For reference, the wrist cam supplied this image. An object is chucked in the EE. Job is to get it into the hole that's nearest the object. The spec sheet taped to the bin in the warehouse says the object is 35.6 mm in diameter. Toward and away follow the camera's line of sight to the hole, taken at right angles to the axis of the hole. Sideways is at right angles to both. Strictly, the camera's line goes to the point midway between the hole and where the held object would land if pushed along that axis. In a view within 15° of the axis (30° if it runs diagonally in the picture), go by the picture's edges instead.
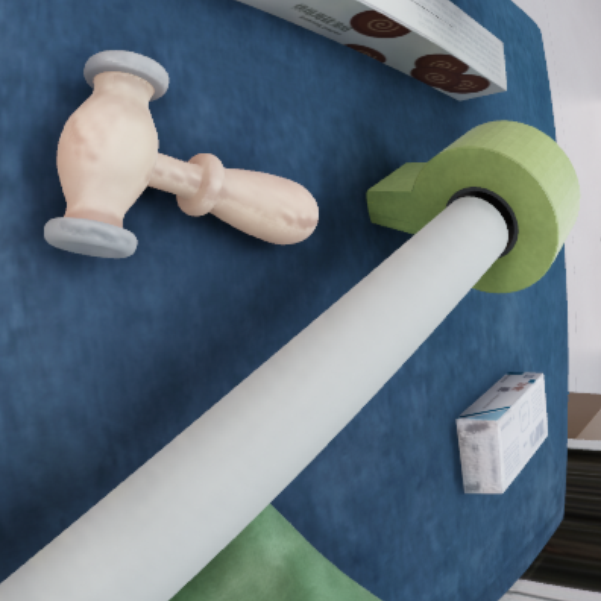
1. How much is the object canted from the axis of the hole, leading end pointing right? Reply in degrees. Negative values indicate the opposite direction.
2

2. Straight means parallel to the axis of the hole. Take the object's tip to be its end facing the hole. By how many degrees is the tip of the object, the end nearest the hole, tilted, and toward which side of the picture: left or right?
2° to the right

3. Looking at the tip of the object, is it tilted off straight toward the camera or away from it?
Toward

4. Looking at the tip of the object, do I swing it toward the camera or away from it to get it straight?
Away
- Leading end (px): (476, 228)
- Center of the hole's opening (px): (480, 224)
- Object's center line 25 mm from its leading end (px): (452, 251)
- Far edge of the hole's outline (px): (461, 245)
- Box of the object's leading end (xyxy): [445, 196, 508, 259]
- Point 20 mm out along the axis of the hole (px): (464, 241)
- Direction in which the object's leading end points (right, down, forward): [0.61, -0.50, 0.61]
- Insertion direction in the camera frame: [0.57, -0.50, 0.65]
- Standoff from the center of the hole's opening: 4.6 mm
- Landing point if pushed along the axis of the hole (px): (479, 225)
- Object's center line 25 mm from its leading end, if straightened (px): (455, 251)
